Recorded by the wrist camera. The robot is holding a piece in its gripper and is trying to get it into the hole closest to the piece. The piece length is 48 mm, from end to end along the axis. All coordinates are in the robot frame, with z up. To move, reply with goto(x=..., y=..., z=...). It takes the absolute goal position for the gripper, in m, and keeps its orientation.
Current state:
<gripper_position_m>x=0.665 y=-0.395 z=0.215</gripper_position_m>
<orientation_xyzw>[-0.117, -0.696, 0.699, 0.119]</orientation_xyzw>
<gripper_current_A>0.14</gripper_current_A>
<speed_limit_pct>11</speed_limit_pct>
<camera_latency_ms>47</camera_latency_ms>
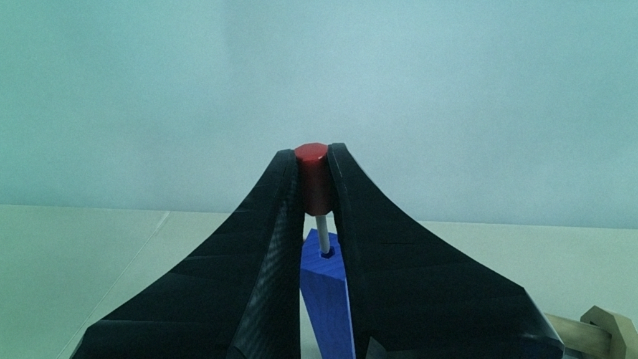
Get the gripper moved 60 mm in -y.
goto(x=0.665, y=-0.455, z=0.215)
